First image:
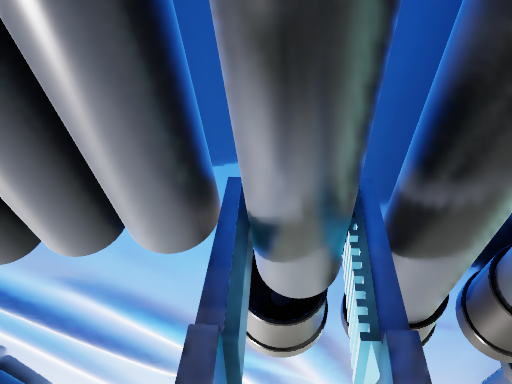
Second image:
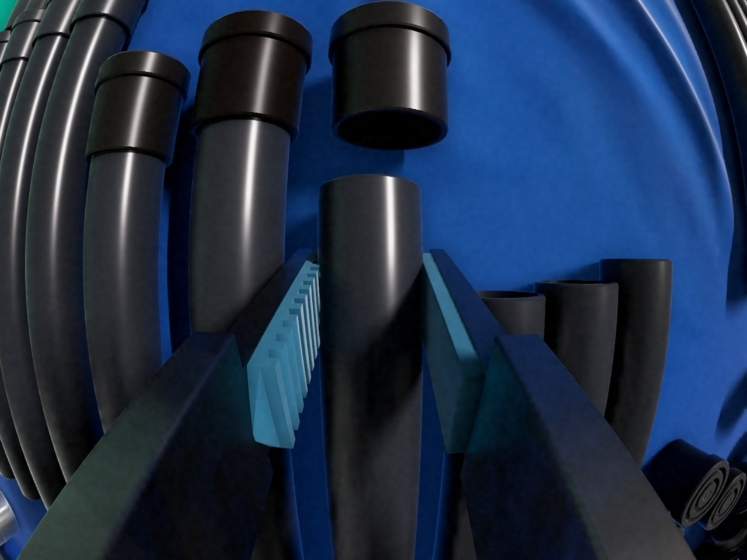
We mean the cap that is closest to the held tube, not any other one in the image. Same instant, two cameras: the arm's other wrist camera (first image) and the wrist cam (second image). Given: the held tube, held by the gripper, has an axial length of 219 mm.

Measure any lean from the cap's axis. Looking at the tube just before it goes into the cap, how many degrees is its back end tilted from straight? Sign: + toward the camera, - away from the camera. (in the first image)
+4°
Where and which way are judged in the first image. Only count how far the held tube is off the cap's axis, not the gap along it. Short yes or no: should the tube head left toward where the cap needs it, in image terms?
Yes
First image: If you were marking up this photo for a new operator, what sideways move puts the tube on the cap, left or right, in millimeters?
Left, 4 mm
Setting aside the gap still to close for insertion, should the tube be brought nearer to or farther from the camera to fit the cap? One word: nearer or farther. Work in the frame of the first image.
nearer
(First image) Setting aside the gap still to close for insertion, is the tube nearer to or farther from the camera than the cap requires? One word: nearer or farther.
farther
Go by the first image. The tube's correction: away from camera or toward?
Toward the camera.
